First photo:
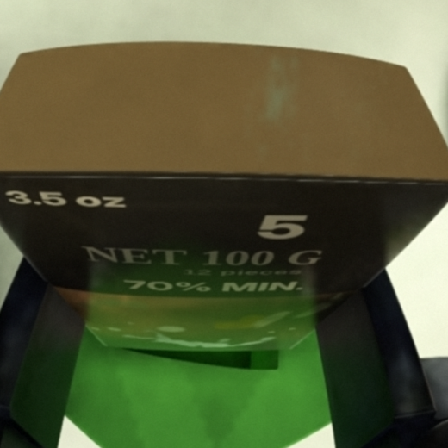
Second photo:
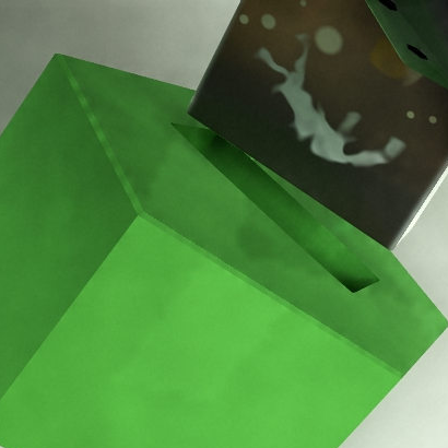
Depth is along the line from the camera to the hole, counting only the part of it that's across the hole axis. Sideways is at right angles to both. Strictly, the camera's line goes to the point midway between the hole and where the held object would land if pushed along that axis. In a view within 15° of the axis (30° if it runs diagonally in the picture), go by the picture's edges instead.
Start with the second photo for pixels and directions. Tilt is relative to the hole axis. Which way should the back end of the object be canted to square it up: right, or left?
It should be canted right.
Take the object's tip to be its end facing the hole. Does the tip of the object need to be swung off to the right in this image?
No.
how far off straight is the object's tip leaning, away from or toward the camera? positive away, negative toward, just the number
+4°
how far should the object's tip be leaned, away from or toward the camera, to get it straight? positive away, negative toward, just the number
-4°
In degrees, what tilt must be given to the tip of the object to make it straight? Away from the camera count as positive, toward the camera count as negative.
-4°
